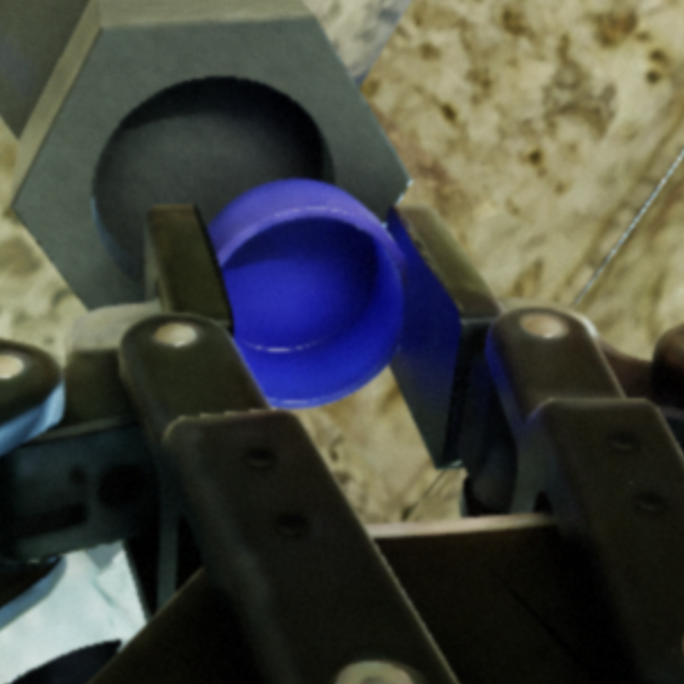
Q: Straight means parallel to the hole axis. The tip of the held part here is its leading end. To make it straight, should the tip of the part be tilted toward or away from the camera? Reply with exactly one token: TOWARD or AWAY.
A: TOWARD

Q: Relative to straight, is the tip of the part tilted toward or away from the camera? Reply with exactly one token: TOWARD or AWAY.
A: AWAY

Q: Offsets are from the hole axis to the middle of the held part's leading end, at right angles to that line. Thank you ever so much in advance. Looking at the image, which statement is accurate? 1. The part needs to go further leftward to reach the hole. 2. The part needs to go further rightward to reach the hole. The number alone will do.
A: 1

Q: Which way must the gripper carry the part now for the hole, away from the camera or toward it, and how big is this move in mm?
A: Toward the camera, 12.7 mm.
